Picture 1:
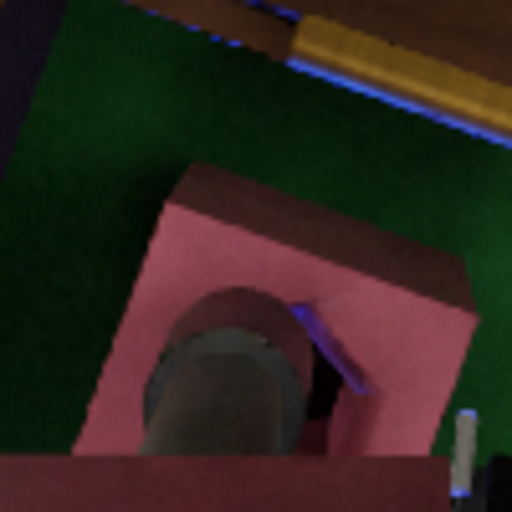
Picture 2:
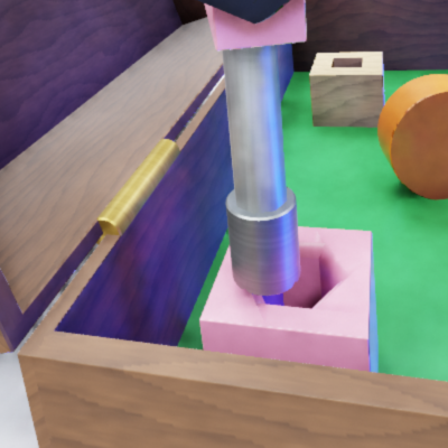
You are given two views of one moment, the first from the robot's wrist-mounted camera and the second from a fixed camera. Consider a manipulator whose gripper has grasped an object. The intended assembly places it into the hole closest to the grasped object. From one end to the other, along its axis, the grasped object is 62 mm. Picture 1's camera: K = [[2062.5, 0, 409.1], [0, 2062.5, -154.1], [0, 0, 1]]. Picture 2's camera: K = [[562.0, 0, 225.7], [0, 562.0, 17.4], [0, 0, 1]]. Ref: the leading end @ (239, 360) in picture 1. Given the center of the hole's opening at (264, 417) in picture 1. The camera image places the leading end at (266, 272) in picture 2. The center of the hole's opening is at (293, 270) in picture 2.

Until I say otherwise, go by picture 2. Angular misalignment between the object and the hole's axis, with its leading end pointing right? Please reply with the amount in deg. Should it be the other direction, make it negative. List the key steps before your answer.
Leading end at (266, 272)
30 mm back along its center line: (253, 106)
If it were straight, that would be at (248, 105)
The difference has a component of 4.6 px right
At about 6.46 px/mm, that's 4.6 / 6.46 = 0.7 mm
Its rear end leans asin(0.7 / 30) = 1° that way, so its leading end points left
Answer: -1

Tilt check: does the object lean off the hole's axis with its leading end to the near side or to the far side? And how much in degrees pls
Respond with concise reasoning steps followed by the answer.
If it were straight, the object would be seen about 52° from end-on
It's seen about 52° from end-on
Its rear end leans 52 - 52 = 0°
Answer: 0°

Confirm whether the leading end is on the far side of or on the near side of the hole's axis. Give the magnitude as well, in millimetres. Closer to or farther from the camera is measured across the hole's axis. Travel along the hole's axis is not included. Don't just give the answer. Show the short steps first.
Picture 2: leading end at (266, 272), hole at (293, 270)
Picture 1: leading end at (239, 360), hole at (264, 417)
Let g be the gap along the axis, d the offset away from picture 2's camera, and s the offset to the right in picture 2
s ≈ -4.5 mm
In picture 2 it looks 0.0 mm out along the axis: 0.79 g + 0.61 d + 0.02 s = 0.0
In picture 1 it looks -2.8 mm across the axis (right is positive): 1.0 d + 0.09 s = -2.8
Solving: g = 2.0 mm, d = -2.4 mm
Answer: near side, 2.4 mm
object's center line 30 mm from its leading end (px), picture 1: (202, 480)
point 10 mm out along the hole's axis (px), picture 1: (257, 452)
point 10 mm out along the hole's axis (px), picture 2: (288, 219)
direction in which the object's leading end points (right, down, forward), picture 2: [0.08, 0.97, 0.24]
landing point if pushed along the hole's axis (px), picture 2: (267, 282)
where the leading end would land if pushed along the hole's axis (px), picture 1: (240, 355)

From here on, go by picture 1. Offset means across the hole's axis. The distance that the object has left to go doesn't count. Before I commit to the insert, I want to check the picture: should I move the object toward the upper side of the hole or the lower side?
Move it toward the lower side in the picture.

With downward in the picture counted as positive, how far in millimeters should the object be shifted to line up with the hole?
+4.8 mm
